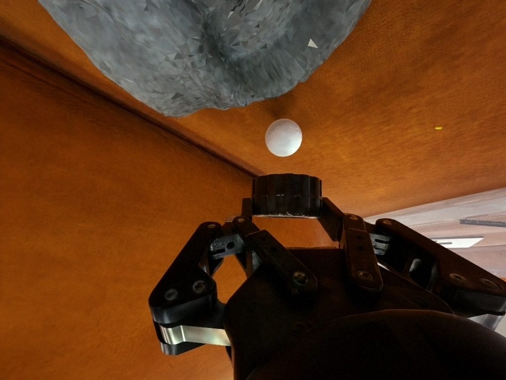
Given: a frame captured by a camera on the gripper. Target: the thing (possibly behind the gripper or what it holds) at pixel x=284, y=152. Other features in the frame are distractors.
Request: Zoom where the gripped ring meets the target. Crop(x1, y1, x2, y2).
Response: crop(240, 120, 340, 220)
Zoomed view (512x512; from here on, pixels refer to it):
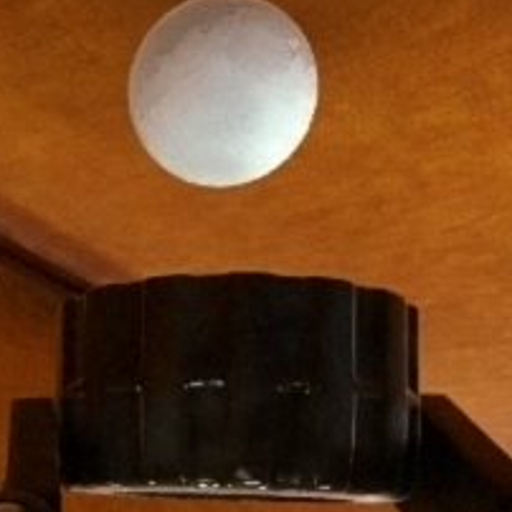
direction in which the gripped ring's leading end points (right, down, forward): [0.04, -0.98, 0.17]
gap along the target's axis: 33.6 mm
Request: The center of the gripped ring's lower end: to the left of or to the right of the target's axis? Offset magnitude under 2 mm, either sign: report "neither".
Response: neither
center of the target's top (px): [225, 166]
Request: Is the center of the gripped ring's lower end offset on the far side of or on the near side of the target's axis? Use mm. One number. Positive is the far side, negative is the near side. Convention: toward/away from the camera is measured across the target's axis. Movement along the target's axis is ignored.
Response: -2.7
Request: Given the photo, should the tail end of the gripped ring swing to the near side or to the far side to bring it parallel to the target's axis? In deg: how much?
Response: near side, 15 degrees
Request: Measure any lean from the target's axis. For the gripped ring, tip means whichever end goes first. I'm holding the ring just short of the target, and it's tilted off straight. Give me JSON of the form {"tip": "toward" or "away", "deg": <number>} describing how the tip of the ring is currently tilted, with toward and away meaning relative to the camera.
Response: {"tip": "toward", "deg": 15}
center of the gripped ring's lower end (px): [231, 314]
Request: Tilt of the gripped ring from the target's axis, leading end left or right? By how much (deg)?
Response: right, 4 degrees
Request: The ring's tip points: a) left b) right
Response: b
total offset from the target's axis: 2.8 mm
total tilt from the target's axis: 15 degrees
